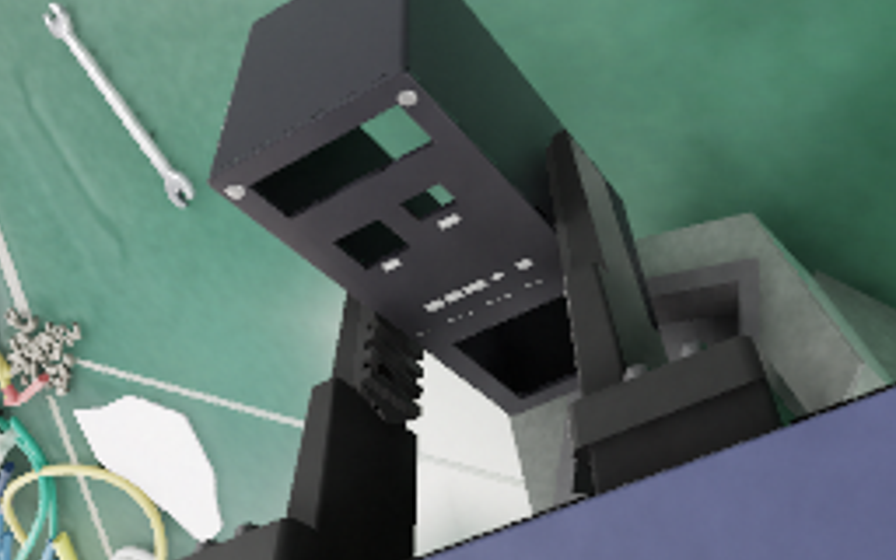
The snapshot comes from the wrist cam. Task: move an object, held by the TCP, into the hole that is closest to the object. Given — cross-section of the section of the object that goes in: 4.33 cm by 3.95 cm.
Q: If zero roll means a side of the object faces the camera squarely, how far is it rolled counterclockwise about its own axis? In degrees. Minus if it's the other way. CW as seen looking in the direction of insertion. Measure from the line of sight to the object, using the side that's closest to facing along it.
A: -29
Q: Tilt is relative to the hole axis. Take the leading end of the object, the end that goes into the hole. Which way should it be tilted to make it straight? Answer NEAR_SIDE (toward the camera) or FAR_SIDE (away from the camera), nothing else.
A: NEAR_SIDE
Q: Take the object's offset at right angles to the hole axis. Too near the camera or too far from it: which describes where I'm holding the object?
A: Too far from it.
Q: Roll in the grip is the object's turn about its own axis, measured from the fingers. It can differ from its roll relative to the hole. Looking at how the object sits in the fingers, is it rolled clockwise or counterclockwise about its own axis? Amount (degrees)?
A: 0 deg
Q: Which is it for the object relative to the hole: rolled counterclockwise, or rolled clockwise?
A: Counterclockwise
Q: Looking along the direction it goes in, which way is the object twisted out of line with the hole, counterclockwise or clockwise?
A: It's twisted 19° counterclockwise out of line.
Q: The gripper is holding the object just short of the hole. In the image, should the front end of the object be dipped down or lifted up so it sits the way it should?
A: up
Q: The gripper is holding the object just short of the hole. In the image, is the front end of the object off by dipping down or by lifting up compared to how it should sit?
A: down
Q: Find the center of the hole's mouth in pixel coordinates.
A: [657, 385]
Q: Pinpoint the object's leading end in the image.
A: [571, 303]
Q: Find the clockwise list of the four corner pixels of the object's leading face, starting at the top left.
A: [495, 262], [624, 202], [667, 354], [511, 418]
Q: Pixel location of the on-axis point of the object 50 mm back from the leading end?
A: [458, 189]
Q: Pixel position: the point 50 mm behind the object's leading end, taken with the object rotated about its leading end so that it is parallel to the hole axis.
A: [433, 194]
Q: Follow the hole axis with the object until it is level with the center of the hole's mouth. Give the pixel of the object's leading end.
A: [616, 338]
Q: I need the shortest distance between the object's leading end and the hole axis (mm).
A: 18.4 mm
